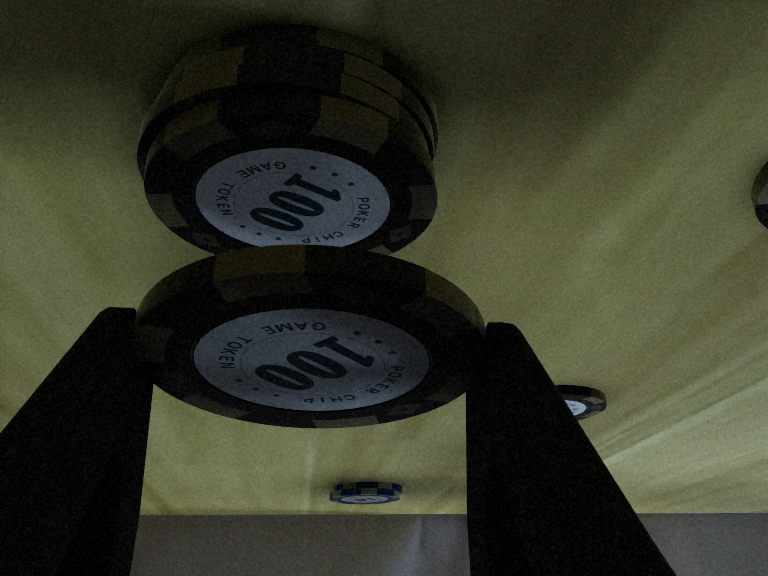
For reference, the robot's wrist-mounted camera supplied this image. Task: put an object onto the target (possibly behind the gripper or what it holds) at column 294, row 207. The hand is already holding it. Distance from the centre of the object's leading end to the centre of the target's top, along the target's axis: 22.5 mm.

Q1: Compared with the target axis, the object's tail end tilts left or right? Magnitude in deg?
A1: Left, 1°
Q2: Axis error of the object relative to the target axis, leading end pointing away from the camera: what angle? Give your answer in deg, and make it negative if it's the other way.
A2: +7
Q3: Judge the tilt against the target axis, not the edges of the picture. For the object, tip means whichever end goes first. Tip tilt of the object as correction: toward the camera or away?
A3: As correction, the tip should be tilted 7° toward the camera.
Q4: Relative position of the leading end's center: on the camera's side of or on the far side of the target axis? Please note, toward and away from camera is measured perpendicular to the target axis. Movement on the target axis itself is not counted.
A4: Camera's side
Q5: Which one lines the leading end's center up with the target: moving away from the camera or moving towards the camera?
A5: Away
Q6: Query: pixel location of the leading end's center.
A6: [314, 342]
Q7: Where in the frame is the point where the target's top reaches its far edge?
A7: [293, 271]
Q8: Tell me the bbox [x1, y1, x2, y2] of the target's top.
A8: [144, 112, 438, 271]
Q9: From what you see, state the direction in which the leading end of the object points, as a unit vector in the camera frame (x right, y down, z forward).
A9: [-0.01, -0.85, 0.53]
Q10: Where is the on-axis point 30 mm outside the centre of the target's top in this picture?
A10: [284, 418]
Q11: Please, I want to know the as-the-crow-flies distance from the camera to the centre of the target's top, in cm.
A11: 9.8 cm
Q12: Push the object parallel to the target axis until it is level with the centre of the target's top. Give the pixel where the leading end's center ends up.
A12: [319, 182]
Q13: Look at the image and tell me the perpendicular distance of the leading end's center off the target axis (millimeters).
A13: 7.2 mm
